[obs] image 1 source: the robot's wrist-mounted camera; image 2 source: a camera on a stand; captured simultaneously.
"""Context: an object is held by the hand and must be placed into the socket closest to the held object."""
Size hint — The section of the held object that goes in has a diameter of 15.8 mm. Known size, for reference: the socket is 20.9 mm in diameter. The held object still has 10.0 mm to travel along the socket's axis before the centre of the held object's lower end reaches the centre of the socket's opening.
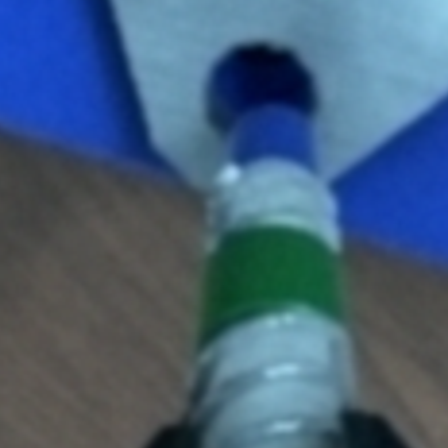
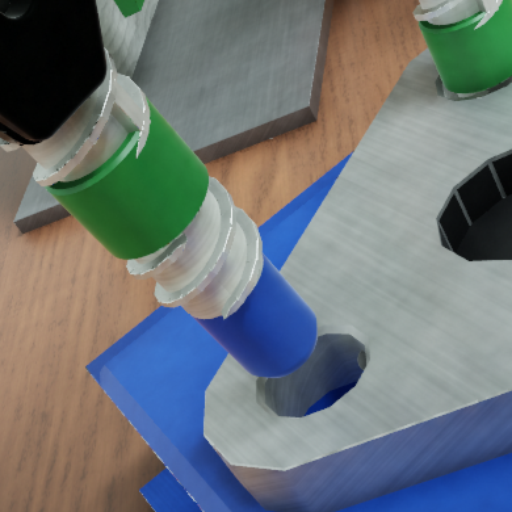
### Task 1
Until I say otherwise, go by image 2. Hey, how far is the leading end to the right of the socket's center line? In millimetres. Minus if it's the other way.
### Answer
-2
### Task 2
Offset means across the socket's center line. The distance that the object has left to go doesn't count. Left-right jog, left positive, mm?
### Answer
-2 mm
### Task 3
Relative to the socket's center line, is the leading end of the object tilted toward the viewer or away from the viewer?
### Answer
away
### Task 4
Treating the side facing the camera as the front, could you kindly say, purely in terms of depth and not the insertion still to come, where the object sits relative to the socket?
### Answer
In front of it
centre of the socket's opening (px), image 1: [260, 98]
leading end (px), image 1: [273, 134]
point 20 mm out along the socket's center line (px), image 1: [257, 138]
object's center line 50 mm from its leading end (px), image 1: [272, 332]
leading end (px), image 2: [286, 348]
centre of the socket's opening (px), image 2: [311, 370]
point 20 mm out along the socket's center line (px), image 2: [262, 293]
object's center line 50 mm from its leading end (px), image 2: [112, 161]
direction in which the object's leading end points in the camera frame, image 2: [0.54, 0.50, 0.68]
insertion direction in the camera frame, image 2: [0.46, 0.63, 0.63]
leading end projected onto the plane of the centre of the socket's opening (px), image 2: [311, 385]
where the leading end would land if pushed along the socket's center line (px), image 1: [273, 114]
